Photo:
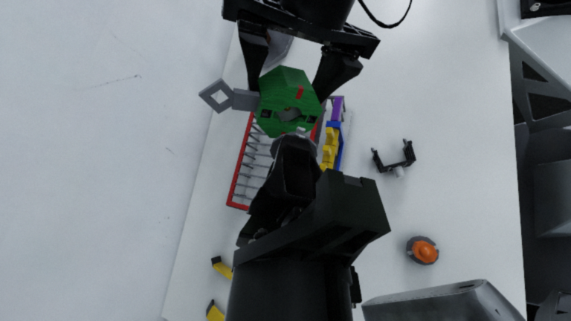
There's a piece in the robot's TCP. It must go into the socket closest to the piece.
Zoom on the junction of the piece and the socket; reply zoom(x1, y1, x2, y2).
zoom(220, 80, 320, 180)
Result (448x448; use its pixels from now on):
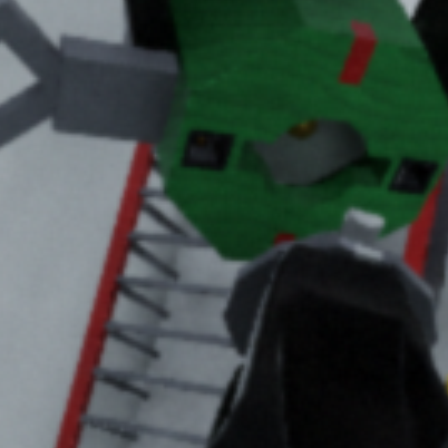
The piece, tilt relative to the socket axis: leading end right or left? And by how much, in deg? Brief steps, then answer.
Leading end at (335, 271)
10 mm back along its center line: (332, 306)
If it were straight, that would be at (347, 308)
The difference has a component of 14.2 px left
At about 5.13 px/mm, that's 14.2 / 5.13 = 2.8 mm
Its rear end leans asin(2.8 / 10) = 16° that way, so its leading end points right
So: 16° right
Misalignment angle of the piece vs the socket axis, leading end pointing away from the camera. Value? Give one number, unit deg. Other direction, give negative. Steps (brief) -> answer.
Leading end at (335, 271)
10 mm back along its center line: (332, 306)
If it were straight, that would be at (347, 308)
The difference has a component of 4.9 px towards the camera
At about 3.22 px/mm, that's 4.9 / 3.22 = 1.5 mm
Its rear end leans asin(1.5 / 10) = 9° that way, so its leading end points away from the camera
So: 9
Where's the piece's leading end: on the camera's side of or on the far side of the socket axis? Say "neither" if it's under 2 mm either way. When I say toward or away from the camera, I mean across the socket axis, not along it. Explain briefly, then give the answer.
Leading end at (335, 271), socket at (314, 163)
Gap along the axis ≈ 38.2 mm
Pushed straight in, it lands at (296, 151)
Its miss has a component of 17.8 px towards the camera
Scale that way ≈ 3.33 px/mm
Offset = 17.8 / 3.33 = 5.3 mm
So: Camera's side
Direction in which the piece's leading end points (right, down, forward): [0.10, -0.74, 0.66]
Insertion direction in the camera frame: [-0.21, -0.78, 0.59]
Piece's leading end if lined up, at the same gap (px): (356, 282)
